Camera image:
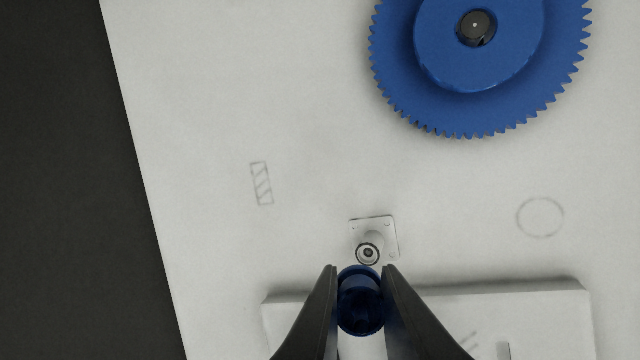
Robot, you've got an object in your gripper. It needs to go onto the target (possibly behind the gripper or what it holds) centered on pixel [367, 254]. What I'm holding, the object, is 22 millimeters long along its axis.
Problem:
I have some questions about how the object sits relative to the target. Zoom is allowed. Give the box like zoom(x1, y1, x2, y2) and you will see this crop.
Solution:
zoom(310, 190, 460, 340)
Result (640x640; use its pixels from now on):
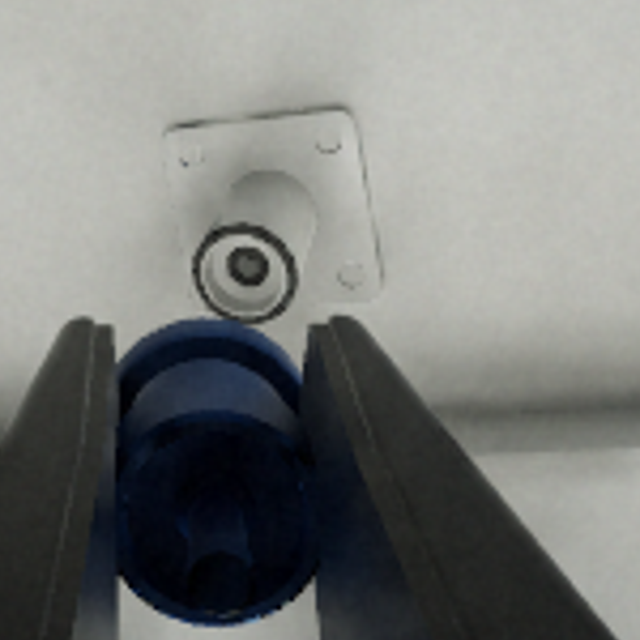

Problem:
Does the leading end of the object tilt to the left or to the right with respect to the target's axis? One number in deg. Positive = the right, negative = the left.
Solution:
-11

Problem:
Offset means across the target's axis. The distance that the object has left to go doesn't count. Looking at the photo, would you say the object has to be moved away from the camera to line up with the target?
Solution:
No

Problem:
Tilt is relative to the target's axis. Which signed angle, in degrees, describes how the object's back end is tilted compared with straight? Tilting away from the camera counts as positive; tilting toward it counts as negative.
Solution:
-7°

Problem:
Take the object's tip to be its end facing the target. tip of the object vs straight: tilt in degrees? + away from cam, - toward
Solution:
+7°

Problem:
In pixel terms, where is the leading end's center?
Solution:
(206, 416)

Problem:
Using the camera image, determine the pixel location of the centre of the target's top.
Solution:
(243, 276)

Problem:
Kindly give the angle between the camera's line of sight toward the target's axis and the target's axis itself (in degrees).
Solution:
23 deg

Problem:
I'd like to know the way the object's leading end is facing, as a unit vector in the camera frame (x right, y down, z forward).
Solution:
[0.07, -0.11, 0.99]

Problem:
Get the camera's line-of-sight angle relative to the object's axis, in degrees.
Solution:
23 deg

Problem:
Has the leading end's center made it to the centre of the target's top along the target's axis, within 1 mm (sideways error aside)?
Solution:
no

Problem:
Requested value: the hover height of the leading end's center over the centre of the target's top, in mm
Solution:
19.0 mm

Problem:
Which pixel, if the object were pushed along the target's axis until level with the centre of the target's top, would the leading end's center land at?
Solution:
(248, 310)
